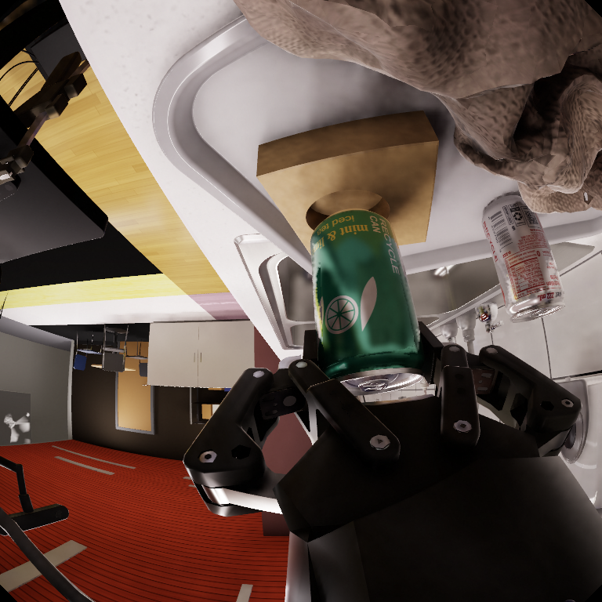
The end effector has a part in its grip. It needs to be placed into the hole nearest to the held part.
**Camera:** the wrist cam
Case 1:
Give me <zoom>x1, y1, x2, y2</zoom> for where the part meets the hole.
<zoom>180, 100, 490, 410</zoom>
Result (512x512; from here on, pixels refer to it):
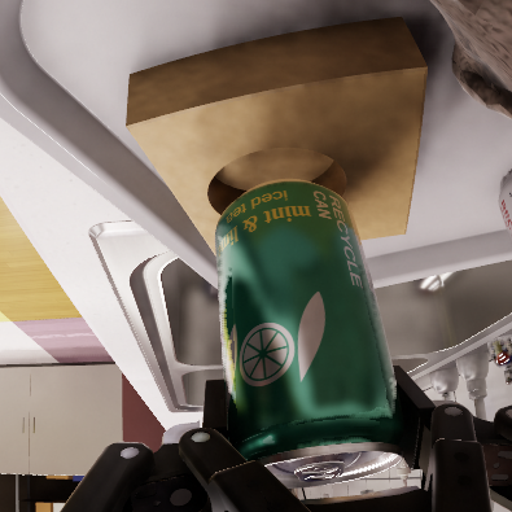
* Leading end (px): (282, 217)
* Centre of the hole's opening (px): (277, 191)
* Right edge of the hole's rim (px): (346, 183)
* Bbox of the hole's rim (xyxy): [207, 147, 346, 226]
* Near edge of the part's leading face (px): (276, 177)
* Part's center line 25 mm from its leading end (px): (291, 265)
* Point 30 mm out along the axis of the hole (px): (286, 254)
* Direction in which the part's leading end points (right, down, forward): [-0.03, -0.88, 0.48]
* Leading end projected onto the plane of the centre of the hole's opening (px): (279, 195)
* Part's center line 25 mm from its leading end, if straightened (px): (289, 271)
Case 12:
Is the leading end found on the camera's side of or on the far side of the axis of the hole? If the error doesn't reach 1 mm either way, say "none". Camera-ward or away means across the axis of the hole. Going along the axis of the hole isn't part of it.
Far side
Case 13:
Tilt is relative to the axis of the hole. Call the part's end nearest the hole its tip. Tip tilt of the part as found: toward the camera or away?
As found, the tip is tilted 11° away from the camera.
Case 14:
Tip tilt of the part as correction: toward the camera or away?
As correction, the tip should be tilted 11° toward the camera.
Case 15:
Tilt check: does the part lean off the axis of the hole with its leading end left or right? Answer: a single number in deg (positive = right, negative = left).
-2
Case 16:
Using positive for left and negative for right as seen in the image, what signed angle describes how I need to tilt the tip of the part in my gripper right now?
-2°
